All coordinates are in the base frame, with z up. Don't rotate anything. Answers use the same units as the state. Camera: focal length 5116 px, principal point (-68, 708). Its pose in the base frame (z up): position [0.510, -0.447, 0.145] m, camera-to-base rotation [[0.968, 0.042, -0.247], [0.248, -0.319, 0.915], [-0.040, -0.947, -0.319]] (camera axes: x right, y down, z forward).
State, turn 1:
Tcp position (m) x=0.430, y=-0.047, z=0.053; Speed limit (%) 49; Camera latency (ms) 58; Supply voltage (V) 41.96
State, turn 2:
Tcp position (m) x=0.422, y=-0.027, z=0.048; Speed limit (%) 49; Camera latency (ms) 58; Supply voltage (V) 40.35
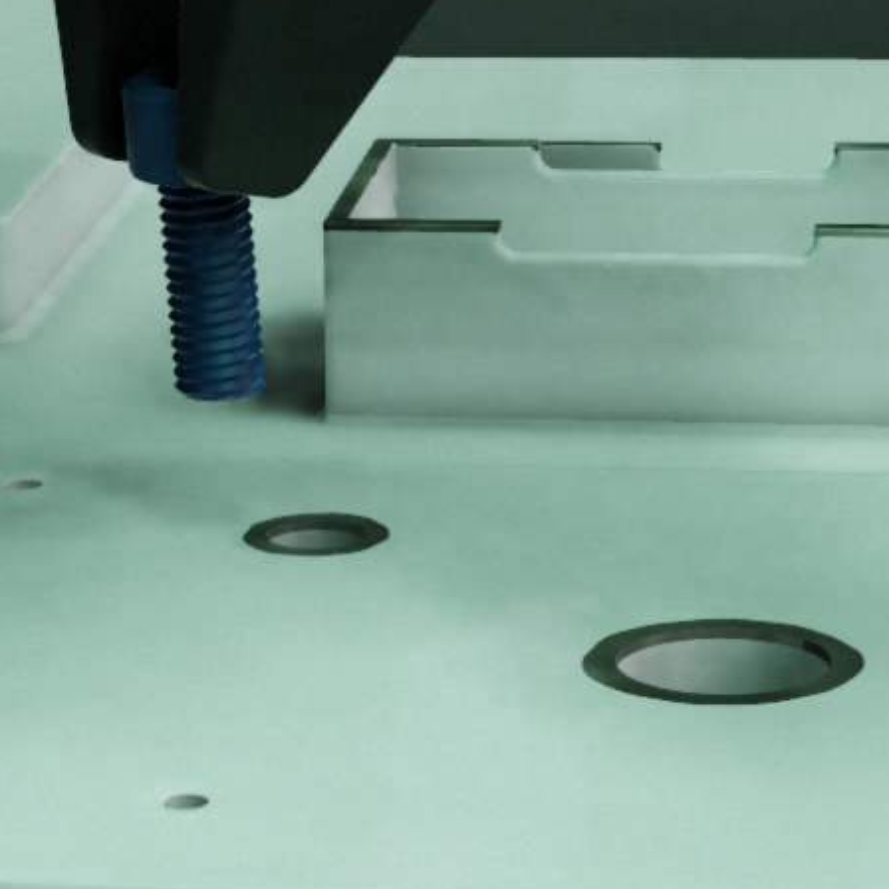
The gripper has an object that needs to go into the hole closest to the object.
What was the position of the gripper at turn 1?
x=0.430, y=-0.047, z=0.053
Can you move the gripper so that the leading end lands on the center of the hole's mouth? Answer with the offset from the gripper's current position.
x=0.009, y=-0.001, z=-0.013
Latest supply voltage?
40.35 V
